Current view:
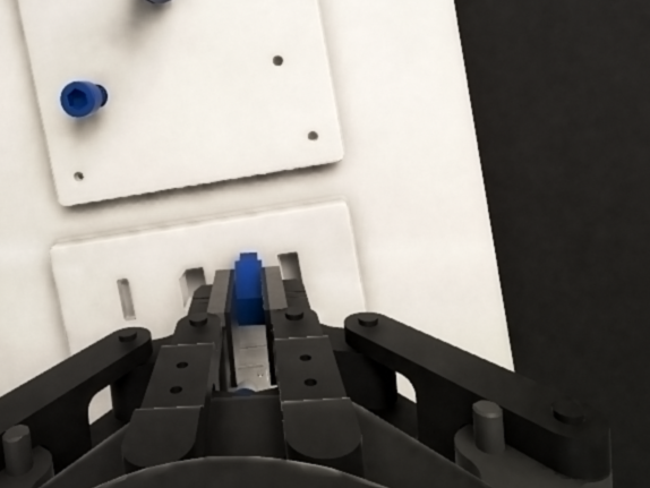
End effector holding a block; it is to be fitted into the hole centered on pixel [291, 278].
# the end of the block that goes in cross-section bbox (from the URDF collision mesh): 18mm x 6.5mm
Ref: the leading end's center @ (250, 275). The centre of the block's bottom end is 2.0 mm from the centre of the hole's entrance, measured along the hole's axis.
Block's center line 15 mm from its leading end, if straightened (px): (247, 291)
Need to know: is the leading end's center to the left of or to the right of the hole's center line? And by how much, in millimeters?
Left, 15.4 mm
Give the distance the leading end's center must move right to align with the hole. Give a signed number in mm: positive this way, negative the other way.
15.4
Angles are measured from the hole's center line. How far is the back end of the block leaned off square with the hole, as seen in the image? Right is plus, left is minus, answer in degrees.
4.0°
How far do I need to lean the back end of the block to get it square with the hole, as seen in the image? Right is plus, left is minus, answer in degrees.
-4.0°
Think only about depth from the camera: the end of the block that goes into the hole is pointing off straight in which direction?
Toward the camera
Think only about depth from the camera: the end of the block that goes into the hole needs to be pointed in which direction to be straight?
Away from the camera
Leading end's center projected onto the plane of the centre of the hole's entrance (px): (250, 273)
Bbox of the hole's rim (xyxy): [276, 251, 306, 305]
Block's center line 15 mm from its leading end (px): (250, 295)
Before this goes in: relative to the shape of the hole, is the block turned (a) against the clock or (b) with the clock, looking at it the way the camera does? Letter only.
b
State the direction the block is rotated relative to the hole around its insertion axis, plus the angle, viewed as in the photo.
clockwise, 7.0°
